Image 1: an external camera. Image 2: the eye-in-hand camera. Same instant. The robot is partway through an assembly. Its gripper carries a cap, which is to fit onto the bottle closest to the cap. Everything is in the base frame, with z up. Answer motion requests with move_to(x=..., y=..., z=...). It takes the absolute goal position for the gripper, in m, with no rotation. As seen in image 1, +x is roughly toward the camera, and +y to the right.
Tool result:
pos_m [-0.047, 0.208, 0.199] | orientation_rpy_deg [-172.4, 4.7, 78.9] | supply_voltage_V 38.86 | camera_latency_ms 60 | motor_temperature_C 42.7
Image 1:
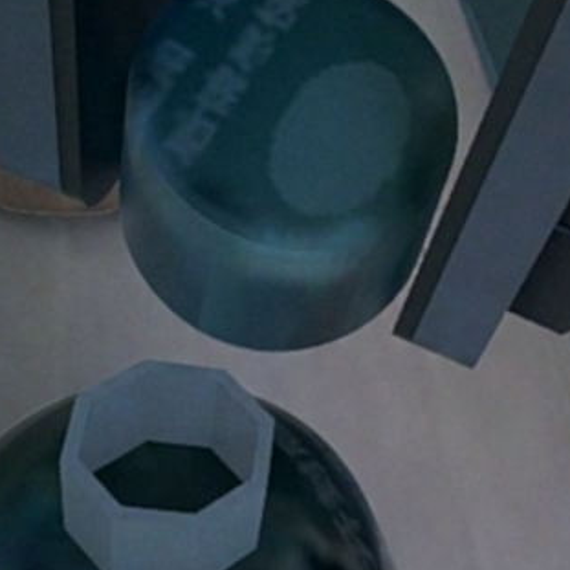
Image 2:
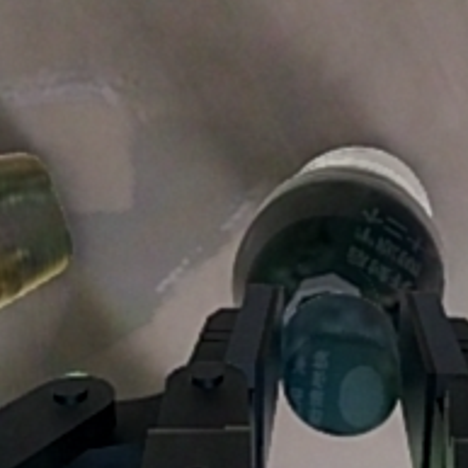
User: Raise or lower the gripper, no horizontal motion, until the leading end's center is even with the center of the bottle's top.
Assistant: move_to(x=-0.047, y=0.208, z=0.171)
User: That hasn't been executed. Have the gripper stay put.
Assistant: move_to(x=-0.047, y=0.208, z=0.199)
